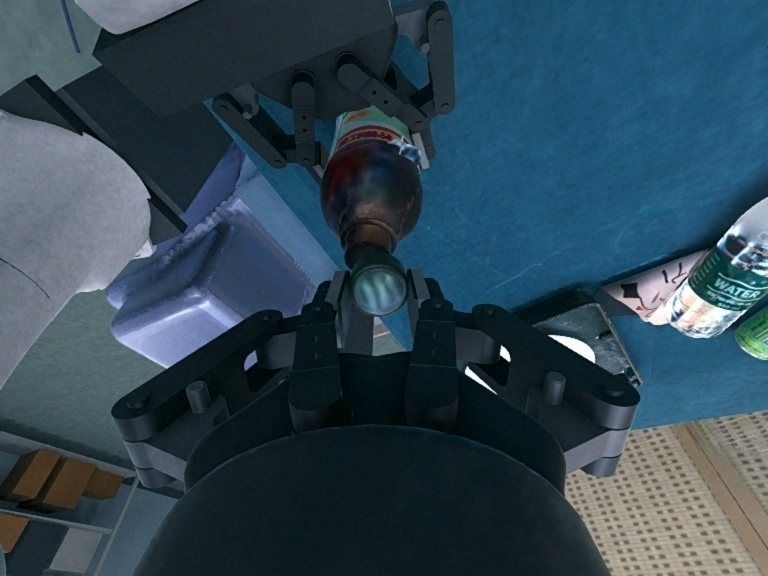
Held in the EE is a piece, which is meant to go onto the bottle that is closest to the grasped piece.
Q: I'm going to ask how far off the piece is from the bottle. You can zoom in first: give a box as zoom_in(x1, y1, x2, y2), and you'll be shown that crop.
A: zoom_in(310, 210, 430, 330)
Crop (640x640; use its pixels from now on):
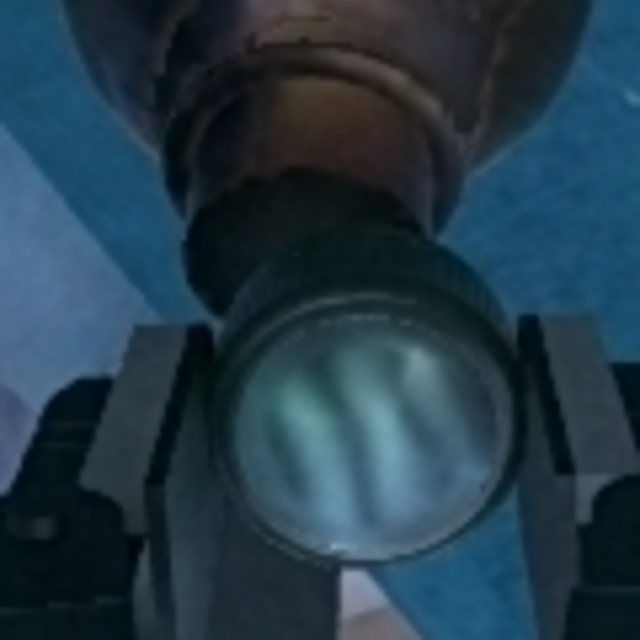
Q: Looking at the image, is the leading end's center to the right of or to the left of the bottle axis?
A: right
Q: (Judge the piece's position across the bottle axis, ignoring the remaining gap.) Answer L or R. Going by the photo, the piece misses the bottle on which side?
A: R
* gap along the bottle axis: 0.0140 m
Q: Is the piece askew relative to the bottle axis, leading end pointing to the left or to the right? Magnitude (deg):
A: 0°
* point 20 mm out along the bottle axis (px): [298, 406]
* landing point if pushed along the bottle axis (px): [370, 266]
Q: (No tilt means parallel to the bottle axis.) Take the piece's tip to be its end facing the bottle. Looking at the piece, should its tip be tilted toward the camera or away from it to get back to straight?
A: toward
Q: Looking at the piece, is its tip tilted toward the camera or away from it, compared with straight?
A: away
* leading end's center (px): [367, 364]
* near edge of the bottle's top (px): [310, 164]
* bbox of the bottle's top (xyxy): [182, 164, 432, 351]
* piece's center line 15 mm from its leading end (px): [366, 433]
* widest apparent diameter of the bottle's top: 251 px
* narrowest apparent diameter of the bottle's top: 186 px
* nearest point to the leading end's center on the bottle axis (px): [301, 361]
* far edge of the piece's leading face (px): [359, 496]
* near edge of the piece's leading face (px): [375, 223]
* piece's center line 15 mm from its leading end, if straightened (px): [363, 481]
